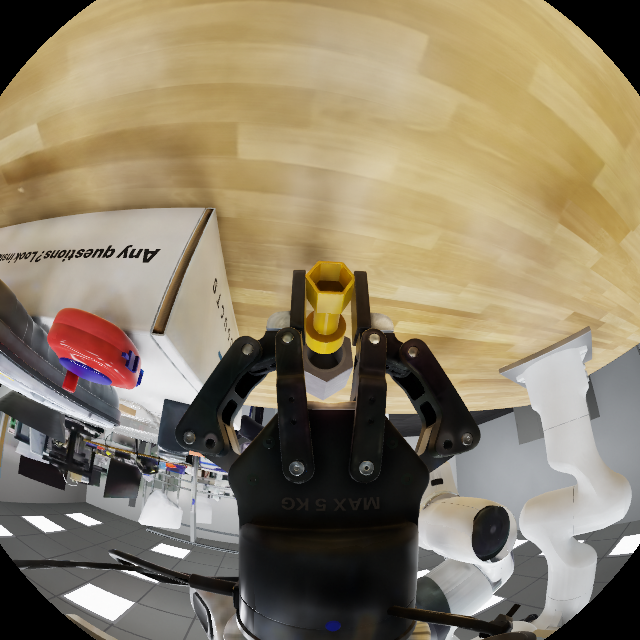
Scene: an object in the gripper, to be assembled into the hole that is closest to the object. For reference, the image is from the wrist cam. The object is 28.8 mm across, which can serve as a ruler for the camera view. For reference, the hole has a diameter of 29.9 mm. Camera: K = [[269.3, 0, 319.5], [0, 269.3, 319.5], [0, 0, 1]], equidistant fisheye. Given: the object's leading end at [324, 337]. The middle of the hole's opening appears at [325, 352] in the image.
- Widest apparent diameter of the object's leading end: 39 px
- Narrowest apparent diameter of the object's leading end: 33 px
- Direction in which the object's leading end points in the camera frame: [-0.04, 0.56, 0.83]
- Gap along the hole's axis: 28 mm
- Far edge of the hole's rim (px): [327, 337]
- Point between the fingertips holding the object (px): [329, 280]
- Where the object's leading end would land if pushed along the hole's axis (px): [322, 352]
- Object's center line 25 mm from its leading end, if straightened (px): [326, 319]
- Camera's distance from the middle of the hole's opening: 22.4 cm
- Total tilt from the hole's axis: 1.7°
